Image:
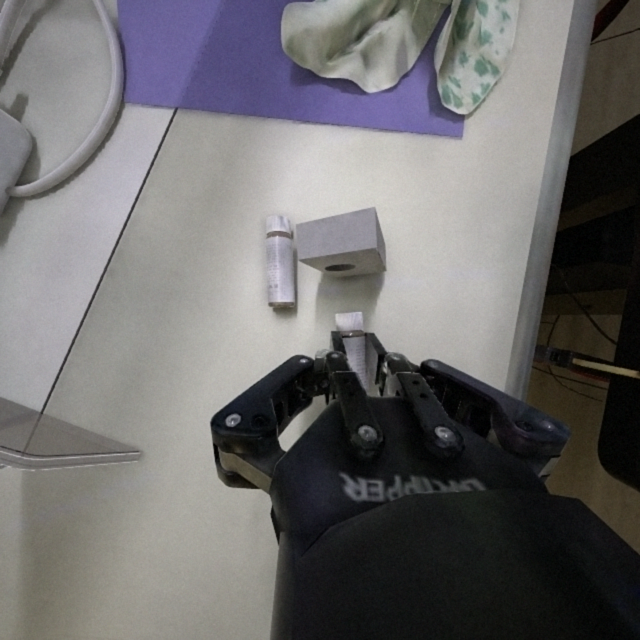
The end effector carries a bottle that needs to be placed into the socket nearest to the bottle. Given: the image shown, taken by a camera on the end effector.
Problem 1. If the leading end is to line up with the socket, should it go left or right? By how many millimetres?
5 mm left
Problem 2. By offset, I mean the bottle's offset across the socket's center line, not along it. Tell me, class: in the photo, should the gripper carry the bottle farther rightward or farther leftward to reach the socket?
It should carry it farther leftward.
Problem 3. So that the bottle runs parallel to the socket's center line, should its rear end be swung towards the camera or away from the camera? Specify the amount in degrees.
1° away
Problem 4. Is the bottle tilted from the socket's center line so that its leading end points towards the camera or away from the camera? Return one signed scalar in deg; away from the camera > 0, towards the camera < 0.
1
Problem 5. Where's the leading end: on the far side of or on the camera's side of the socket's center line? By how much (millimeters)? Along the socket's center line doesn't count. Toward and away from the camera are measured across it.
Hard to tell from this view: probably between 0 mm and 15 mm to the far side. I'd look again from closer, or from another side.
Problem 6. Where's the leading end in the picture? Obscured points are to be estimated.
[348, 313]
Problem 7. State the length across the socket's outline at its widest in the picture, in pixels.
31
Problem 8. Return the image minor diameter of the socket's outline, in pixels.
7
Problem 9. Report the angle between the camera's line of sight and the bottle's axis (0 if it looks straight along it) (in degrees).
88
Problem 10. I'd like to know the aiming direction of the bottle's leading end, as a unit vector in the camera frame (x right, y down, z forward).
[-0.07, -1.00, 0.01]
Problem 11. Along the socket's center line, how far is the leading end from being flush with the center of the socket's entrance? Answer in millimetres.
35 mm
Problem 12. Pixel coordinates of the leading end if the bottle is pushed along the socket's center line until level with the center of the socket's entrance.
[346, 269]
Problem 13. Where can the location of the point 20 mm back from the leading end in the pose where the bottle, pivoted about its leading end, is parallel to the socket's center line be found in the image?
[349, 338]
